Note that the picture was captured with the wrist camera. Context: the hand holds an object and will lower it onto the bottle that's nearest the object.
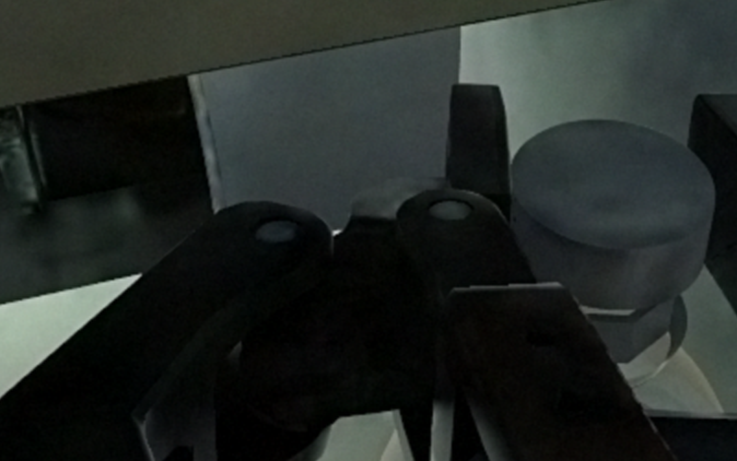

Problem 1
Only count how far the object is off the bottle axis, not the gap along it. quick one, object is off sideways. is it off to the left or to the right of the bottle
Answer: to the right

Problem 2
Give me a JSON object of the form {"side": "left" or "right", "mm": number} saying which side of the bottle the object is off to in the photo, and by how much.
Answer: {"side": "right", "mm": 0.7}

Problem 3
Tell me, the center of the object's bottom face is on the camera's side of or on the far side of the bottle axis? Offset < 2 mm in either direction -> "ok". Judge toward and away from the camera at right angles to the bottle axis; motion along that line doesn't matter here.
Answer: far side

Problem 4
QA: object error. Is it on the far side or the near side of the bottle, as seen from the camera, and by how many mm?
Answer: Far side, 4.1 mm
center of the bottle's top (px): (594, 265)
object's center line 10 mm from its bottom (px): (610, 184)
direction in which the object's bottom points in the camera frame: [0.01, 0.82, 0.58]
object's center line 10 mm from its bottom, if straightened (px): (610, 184)
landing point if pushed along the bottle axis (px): (602, 246)
